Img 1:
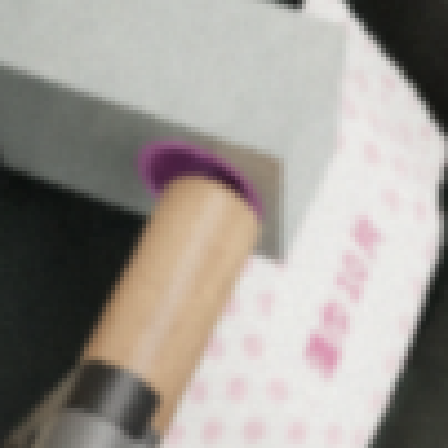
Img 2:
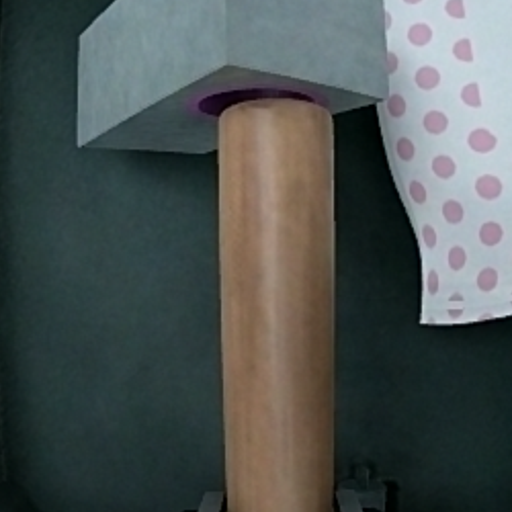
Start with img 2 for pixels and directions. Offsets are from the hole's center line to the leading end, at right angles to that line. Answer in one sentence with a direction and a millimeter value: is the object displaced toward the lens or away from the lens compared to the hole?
It is displaced 3.0 mm toward the lens.

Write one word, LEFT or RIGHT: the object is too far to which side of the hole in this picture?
RIGHT
